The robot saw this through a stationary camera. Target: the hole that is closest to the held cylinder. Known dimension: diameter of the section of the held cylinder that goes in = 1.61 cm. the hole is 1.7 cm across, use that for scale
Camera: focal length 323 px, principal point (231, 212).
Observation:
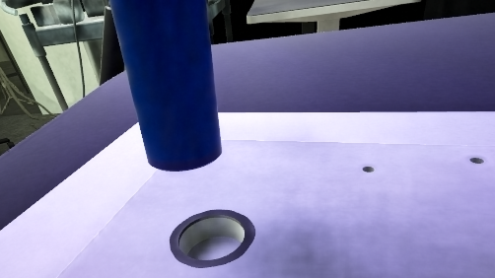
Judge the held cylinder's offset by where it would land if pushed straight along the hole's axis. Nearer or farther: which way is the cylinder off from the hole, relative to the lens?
Farther
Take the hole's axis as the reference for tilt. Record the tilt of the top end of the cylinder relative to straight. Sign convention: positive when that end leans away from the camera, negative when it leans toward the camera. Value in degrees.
5°
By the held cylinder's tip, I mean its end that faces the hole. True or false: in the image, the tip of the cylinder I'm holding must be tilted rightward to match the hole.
True
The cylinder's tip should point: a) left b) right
b
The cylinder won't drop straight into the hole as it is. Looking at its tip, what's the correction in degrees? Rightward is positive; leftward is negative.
+3°
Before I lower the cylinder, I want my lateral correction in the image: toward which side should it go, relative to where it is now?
The right.
